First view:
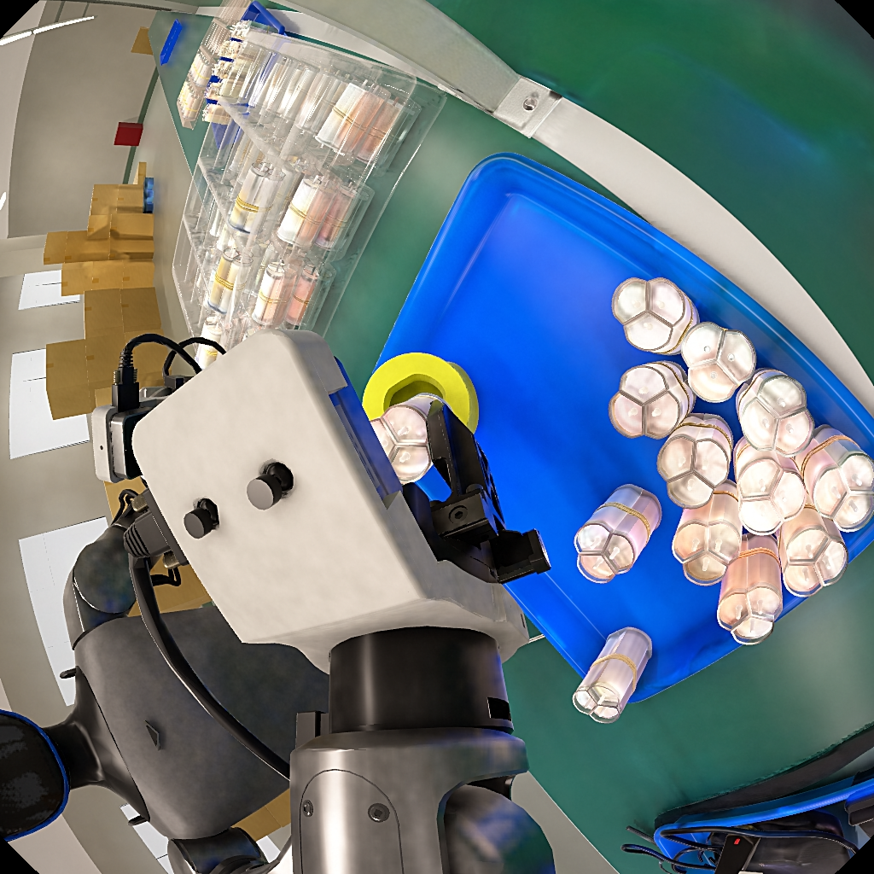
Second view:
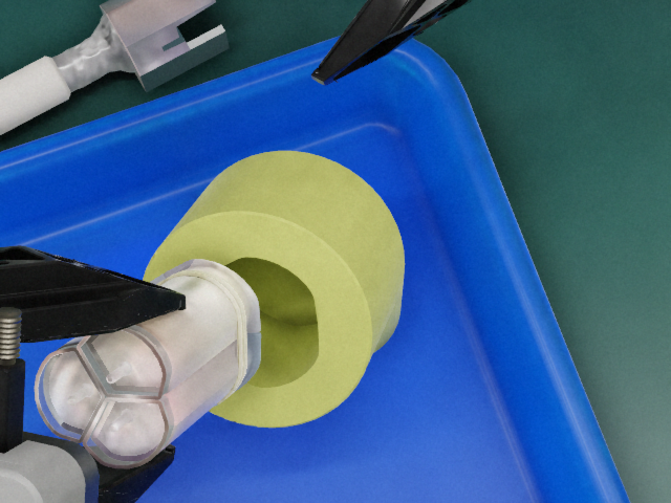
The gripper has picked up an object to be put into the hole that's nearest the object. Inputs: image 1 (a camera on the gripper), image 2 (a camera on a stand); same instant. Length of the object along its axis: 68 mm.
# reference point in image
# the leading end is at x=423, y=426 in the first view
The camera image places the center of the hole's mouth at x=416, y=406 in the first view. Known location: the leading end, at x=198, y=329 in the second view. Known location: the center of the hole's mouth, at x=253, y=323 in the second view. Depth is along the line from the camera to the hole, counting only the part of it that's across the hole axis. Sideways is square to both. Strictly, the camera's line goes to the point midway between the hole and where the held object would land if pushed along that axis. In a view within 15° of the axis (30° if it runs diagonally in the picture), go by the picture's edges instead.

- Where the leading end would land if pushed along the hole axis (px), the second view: x=208, y=314
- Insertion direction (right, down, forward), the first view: [-0.02, -0.03, 1.00]
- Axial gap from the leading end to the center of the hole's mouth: 8.5 mm
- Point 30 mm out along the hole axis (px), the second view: x=221, y=376
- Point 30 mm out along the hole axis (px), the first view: x=414, y=403
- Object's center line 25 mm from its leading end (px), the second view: x=165, y=353
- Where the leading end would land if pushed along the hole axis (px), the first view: x=423, y=426
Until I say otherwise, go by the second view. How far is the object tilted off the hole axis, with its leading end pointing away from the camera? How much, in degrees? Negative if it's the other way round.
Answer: 10
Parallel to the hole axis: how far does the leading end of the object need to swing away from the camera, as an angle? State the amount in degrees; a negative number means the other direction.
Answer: -10
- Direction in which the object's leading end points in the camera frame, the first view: [0.16, -0.15, 0.98]
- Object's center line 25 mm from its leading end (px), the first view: x=414, y=432
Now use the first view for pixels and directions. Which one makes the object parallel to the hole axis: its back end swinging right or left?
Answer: Right
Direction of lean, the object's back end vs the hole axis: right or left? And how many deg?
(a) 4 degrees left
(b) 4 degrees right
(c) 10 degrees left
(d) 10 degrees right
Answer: c
